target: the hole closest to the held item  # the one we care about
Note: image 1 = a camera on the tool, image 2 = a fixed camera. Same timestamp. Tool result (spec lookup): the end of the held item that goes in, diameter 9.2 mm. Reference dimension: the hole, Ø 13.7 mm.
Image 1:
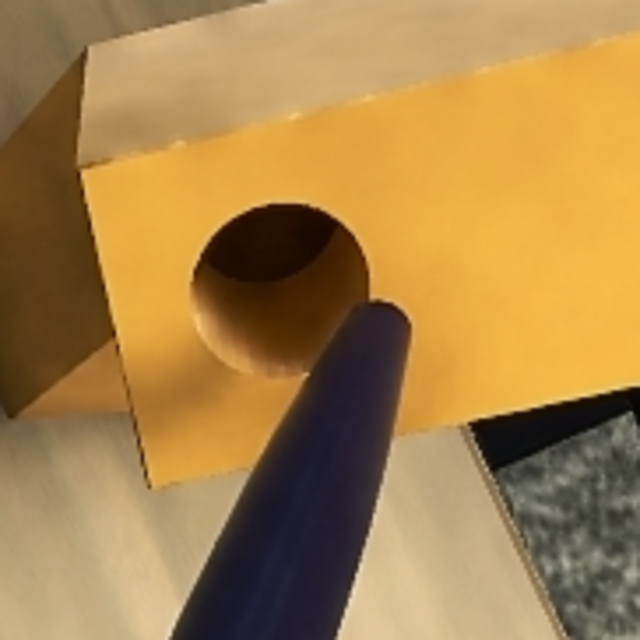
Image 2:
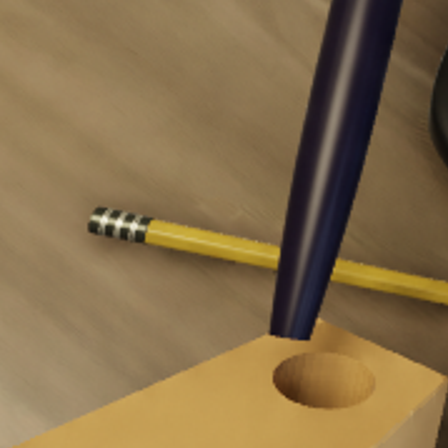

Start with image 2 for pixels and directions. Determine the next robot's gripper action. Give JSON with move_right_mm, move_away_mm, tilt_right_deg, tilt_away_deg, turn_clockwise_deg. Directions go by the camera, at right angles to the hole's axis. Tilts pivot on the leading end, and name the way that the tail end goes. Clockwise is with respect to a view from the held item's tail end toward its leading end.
{"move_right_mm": 5.5, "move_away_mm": 4.0, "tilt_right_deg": -2, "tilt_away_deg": -23, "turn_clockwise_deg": 0}
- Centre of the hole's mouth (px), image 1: (280, 292)
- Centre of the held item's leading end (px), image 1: (377, 330)
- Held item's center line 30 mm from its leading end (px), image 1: (275, 586)
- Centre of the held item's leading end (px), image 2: (289, 337)
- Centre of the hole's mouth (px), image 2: (325, 378)
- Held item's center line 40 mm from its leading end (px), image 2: (355, 51)
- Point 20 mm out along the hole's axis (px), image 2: (352, 238)
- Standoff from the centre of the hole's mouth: 7.4 mm
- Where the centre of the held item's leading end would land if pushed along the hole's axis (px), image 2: (279, 391)
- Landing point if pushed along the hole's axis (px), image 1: (368, 300)
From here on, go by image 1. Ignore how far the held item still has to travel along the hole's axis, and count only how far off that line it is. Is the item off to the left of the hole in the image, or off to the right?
It's off to the right.
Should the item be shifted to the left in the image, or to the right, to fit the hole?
It should be shifted to the left.
